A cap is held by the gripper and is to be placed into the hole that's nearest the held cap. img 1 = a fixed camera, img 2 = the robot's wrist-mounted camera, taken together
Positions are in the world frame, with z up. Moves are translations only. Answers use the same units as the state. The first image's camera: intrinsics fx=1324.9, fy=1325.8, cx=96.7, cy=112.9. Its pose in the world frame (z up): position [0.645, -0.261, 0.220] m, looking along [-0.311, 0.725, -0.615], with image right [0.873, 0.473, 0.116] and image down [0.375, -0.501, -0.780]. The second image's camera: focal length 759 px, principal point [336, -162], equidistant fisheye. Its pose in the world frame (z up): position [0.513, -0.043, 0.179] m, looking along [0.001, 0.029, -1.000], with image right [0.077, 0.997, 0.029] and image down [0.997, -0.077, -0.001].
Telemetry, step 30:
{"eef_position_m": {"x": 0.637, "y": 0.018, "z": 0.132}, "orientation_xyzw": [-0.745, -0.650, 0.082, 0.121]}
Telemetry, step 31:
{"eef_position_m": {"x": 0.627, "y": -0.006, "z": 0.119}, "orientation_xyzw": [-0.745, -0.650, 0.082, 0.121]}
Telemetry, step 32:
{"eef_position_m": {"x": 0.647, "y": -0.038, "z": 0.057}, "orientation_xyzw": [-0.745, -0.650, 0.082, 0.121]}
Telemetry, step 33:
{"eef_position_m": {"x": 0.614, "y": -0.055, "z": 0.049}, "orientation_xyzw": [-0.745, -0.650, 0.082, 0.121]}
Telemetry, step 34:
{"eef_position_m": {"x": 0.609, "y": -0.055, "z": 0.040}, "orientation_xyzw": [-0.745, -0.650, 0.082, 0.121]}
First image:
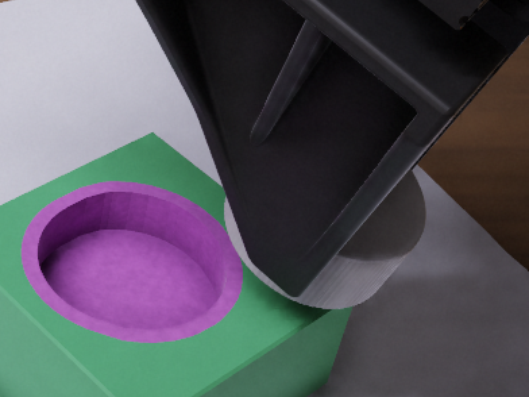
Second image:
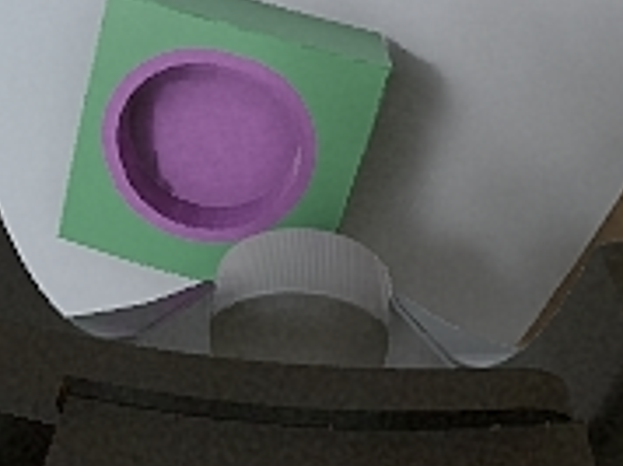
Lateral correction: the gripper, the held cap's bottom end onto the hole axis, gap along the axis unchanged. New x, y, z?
{"x": 0.578, "y": -0.074, "z": 0.040}
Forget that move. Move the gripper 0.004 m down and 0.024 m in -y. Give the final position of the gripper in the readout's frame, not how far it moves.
{"x": 0.609, "y": -0.079, "z": 0.036}
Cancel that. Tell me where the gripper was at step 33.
{"x": 0.614, "y": -0.055, "z": 0.049}
